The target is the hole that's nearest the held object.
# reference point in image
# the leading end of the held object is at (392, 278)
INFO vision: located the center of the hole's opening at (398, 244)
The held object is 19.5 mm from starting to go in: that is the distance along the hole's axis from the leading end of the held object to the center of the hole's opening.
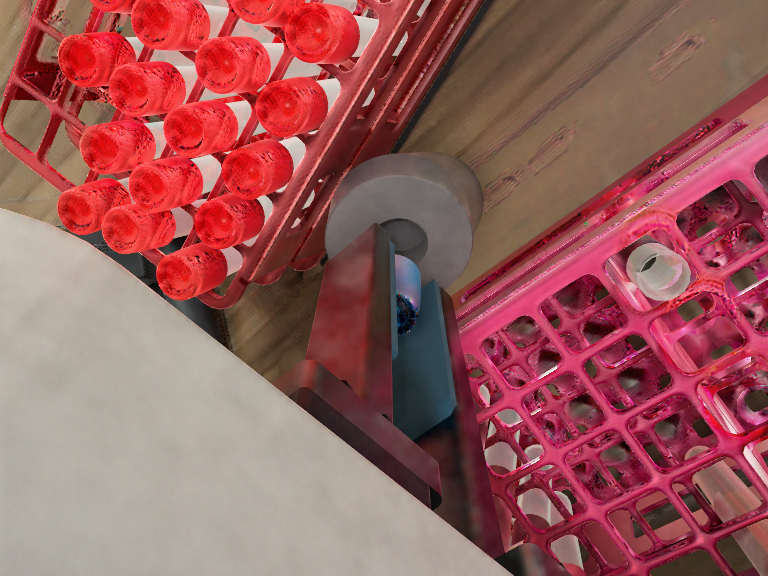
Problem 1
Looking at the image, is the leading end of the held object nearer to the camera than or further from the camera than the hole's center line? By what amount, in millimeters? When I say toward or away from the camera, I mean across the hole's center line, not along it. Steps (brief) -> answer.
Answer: Leading end at (392, 278), hole at (398, 244)
Gap along the axis ≈ 19.5 mm
Pushed straight in, it lands at (393, 243)
Its miss has a component of 1.0 px nearer to the camera
Scale that way ≈ 2.78 px/mm
Offset = 1.0 / 2.78 = 0.4 mm
So: 0.4 mm nearer
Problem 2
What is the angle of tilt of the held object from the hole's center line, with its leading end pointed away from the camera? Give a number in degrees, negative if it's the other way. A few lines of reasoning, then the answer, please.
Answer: If it were straight, the held object would be seen about 34° from end-on
It's seen about 31° from end-on
Its rear end leans 34 - 31 = 3° nearer to the camera, so its leading end points further from the camera
So: +3
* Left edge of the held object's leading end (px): (363, 277)
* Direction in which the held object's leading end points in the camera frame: [0.04, -0.53, 0.85]
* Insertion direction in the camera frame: [0.02, -0.57, 0.82]
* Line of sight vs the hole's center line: 31°
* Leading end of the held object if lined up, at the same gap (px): (398, 279)
